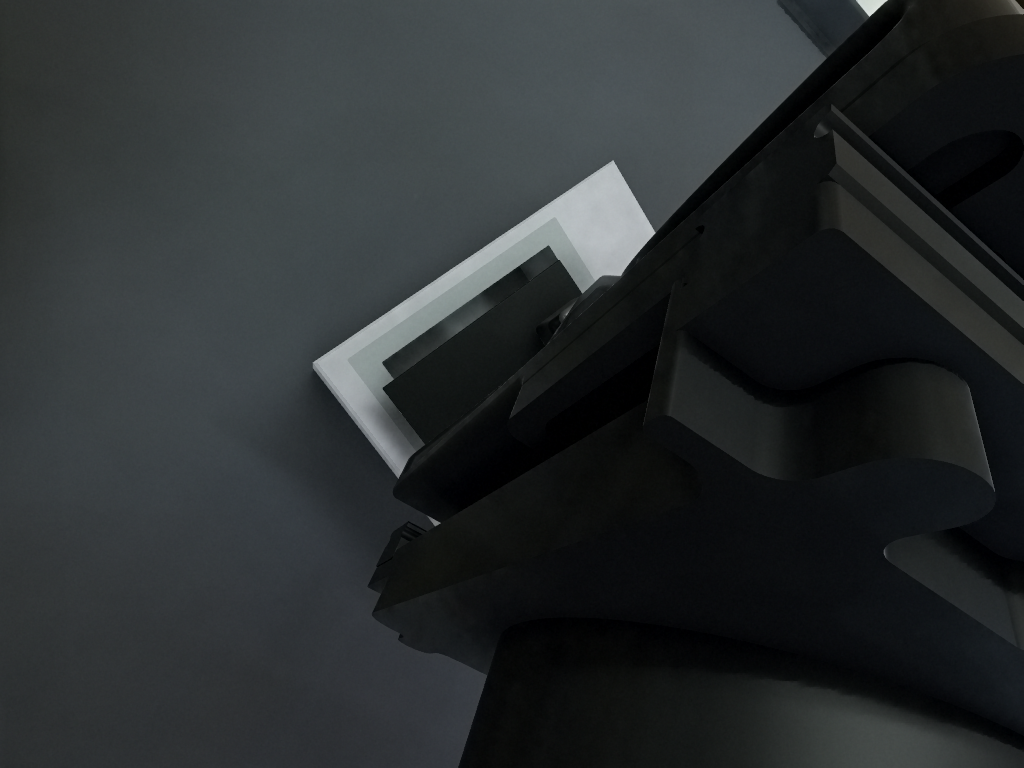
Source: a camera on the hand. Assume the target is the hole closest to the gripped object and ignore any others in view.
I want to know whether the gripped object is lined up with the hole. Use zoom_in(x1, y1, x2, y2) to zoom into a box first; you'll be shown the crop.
zoom_in(230, 70, 780, 620)
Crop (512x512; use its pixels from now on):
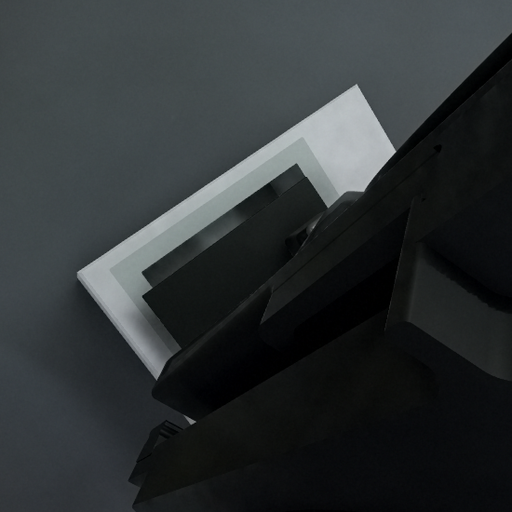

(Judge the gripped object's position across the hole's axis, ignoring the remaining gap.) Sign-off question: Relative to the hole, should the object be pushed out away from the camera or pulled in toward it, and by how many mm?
Out away from the camera, 3.0 mm

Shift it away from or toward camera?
Away

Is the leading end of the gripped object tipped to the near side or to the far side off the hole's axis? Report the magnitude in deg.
4 degrees to the far side

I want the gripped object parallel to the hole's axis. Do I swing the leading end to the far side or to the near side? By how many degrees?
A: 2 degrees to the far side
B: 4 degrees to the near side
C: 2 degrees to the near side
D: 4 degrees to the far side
B

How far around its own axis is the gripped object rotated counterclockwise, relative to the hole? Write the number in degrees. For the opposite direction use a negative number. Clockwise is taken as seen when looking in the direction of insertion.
0

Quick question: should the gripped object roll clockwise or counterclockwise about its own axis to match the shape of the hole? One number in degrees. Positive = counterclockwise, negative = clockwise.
0

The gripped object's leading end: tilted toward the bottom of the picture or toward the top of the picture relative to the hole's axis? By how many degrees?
1 degree down

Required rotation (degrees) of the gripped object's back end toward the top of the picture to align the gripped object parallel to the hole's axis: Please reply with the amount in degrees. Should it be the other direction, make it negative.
-1

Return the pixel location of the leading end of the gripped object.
x=277, y=304

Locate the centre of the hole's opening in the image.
x=269, y=283

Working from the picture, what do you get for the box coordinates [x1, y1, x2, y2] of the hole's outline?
[140, 162, 378, 408]

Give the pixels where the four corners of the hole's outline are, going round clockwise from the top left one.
x=140, y=272, x=296, y=162, x=378, y=292, x=241, y=408

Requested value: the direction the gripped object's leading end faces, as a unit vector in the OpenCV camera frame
[-0.27, 0.01, 0.96]

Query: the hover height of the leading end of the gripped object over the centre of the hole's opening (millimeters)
14.9

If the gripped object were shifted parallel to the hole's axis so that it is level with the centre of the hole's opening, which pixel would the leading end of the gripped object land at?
x=262, y=303
